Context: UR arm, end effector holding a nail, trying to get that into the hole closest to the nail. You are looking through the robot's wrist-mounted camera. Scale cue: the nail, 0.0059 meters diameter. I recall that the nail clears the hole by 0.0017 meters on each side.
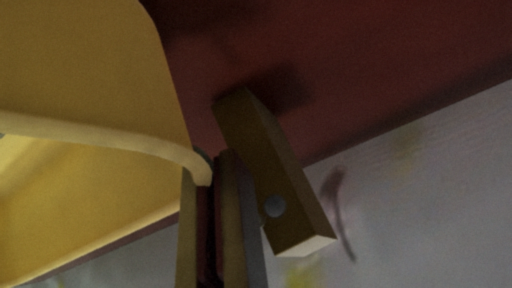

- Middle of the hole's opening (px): (274, 206)
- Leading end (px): (259, 221)
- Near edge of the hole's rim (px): (284, 209)
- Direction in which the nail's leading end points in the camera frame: [0.34, 0.53, 0.77]
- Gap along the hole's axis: 12.6 mm
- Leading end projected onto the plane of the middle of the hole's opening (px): (269, 223)
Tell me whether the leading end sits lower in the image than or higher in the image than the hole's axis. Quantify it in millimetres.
Lower, 8.0 mm
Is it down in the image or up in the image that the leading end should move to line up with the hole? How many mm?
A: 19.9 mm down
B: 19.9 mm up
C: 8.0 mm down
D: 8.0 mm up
D
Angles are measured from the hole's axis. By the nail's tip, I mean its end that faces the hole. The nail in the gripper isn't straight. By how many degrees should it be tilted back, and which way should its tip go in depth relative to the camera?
5.7°, tip away from the camera
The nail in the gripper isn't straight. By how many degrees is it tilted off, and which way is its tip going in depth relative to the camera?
5.7°, tip toward the camera
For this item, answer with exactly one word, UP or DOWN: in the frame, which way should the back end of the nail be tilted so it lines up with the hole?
DOWN
